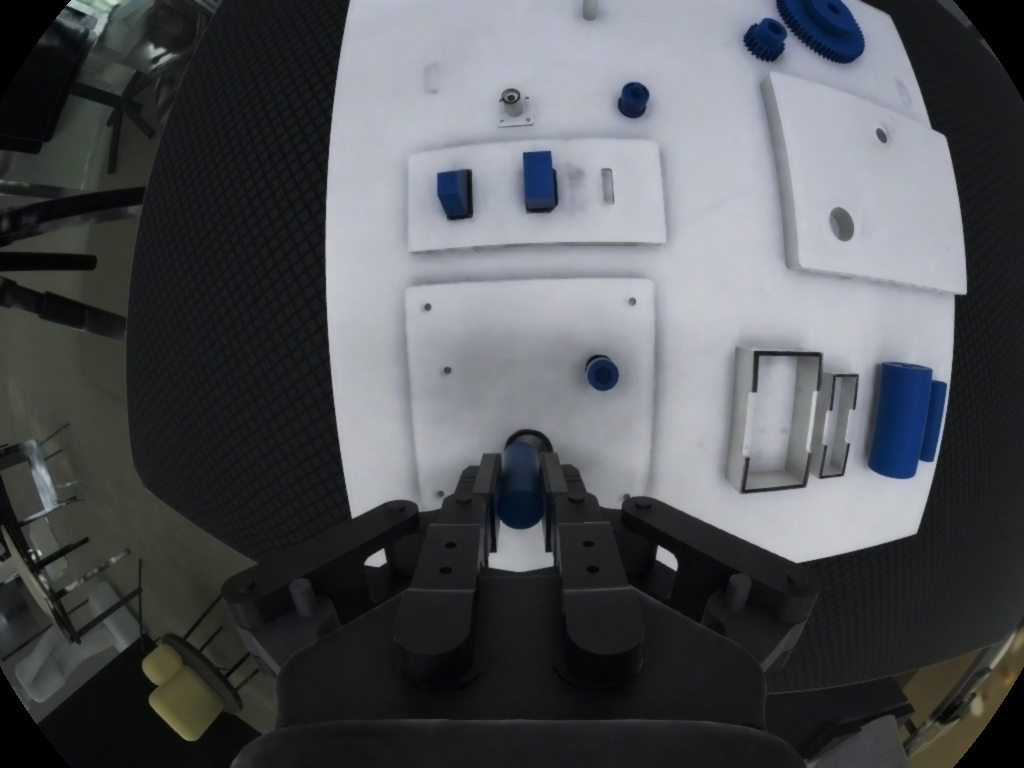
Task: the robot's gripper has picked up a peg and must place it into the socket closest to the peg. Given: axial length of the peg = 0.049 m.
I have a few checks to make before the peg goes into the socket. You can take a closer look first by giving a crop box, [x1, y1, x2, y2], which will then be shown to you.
[470, 430, 590, 550]
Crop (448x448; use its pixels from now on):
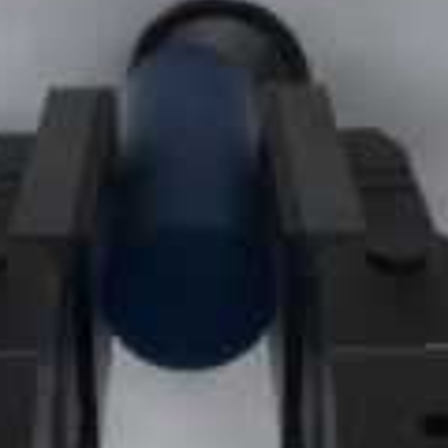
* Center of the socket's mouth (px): [218, 84]
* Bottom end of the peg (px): [188, 102]
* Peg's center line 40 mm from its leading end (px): [188, 255]
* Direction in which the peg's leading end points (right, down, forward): [0.02, -0.19, 0.98]
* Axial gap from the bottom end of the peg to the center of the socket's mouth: 4.4 mm
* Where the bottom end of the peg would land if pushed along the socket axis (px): [192, 89]
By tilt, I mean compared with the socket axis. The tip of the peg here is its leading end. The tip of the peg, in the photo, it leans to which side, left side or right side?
left
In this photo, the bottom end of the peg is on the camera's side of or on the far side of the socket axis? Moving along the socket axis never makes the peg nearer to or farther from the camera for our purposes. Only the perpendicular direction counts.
Far side
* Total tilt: 6°
